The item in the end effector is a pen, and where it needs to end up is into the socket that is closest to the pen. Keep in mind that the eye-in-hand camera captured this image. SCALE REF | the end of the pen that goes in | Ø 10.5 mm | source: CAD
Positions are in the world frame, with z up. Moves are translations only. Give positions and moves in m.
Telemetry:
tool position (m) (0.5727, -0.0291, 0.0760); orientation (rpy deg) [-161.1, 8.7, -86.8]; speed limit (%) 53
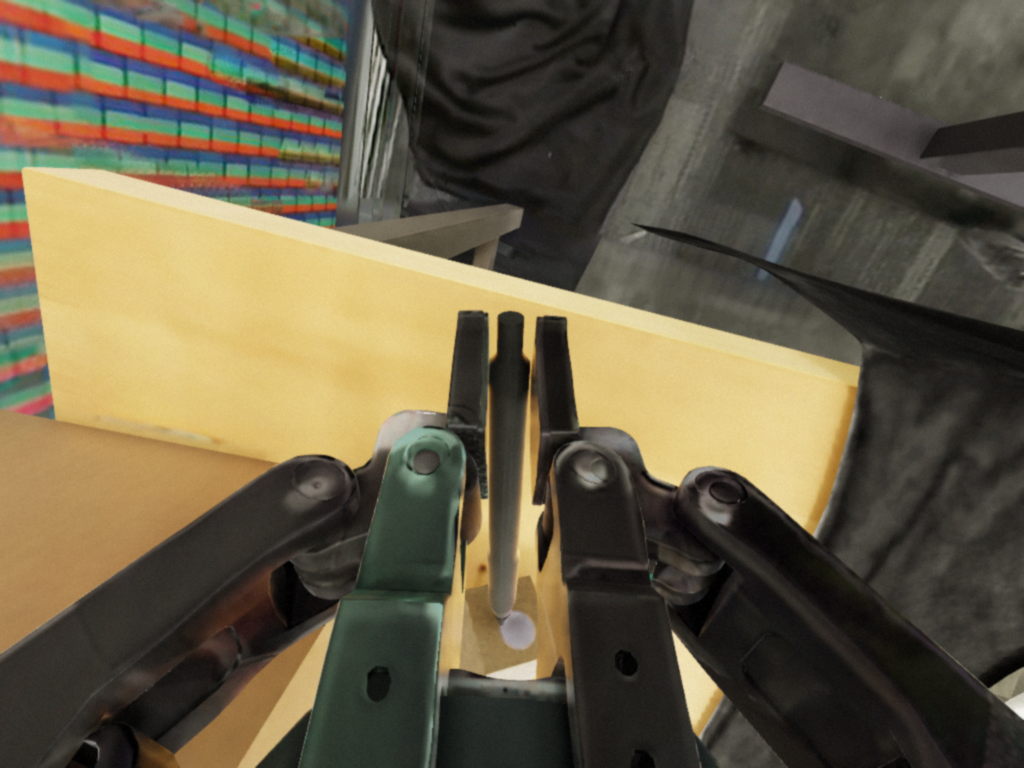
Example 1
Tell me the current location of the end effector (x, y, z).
(0.5727, -0.0291, 0.0760)

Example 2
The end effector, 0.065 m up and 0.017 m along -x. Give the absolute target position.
(0.5557, -0.0291, 0.1410)
